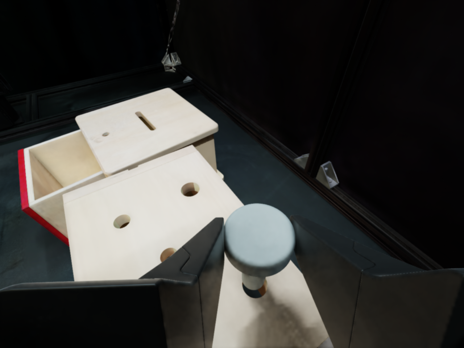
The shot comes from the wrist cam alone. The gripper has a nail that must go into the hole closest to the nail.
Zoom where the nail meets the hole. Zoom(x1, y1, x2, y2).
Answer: zoom(190, 230, 290, 330)
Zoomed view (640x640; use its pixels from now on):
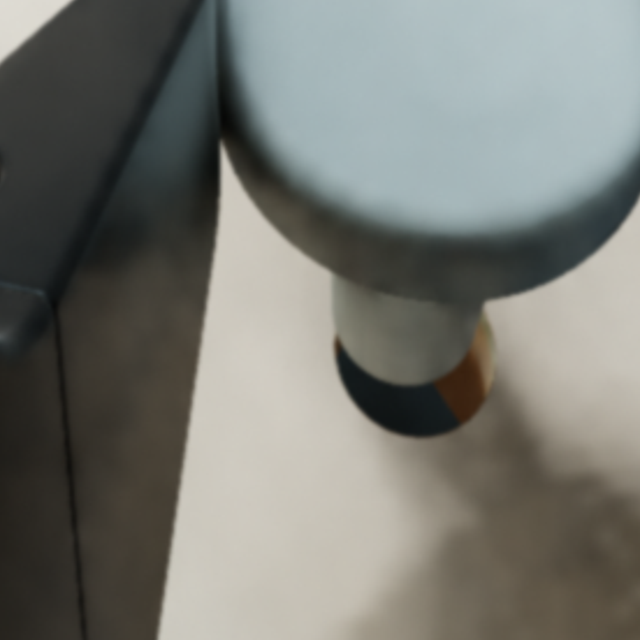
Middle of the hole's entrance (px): x=415, y=348
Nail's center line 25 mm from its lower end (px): x=418, y=195
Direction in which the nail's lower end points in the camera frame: [0.02, 0.71, 0.70]
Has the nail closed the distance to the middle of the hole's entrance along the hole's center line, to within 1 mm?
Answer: No
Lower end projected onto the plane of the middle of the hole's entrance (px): x=401, y=328
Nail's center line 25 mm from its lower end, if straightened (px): x=420, y=201
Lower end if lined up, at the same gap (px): x=418, y=329
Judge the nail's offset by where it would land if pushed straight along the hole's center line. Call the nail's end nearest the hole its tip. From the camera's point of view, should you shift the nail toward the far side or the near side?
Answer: The near side
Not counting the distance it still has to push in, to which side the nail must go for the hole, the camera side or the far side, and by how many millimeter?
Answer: To the camera side, 1.6 mm.
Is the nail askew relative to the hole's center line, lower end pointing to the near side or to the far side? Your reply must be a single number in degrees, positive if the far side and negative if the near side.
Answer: -1
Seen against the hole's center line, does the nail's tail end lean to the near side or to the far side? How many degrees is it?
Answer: 1° to the far side
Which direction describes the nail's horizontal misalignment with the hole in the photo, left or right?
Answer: Left
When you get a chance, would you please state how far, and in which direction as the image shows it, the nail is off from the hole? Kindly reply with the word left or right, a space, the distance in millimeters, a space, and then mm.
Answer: left 1.6 mm
